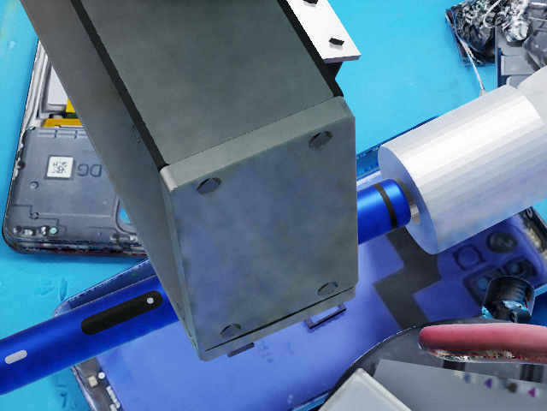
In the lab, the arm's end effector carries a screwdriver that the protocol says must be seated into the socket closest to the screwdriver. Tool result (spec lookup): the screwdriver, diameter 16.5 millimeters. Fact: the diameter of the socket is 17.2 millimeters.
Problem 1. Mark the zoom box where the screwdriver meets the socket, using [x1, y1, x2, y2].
[350, 150, 450, 250]
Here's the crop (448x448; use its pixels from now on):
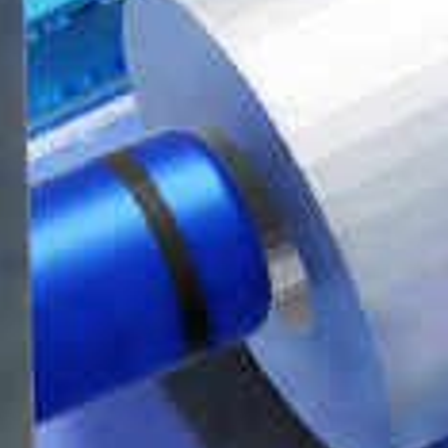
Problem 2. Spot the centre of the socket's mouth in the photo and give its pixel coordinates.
(253, 226)
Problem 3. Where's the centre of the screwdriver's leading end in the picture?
(231, 221)
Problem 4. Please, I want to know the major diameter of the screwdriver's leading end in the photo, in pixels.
222
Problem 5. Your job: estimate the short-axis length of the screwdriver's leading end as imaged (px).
58
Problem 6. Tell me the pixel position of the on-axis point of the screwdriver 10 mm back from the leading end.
(108, 273)
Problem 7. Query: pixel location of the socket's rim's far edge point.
(228, 239)
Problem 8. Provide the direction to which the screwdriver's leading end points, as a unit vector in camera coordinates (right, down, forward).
[0.91, -0.37, 0.19]
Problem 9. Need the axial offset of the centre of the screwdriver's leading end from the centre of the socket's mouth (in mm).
3.2
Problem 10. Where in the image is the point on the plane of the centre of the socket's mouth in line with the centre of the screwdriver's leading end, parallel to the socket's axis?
(270, 202)
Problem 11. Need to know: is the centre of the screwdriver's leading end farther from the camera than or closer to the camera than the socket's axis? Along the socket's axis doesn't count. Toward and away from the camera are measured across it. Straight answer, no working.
closer
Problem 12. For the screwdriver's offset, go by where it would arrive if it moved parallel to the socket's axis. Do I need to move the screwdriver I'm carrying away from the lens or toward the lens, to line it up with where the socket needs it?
I need to move it away from the lens.
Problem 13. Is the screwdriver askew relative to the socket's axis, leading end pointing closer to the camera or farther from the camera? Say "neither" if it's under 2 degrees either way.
neither
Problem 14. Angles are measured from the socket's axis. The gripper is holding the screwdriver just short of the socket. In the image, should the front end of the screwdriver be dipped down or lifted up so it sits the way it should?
up
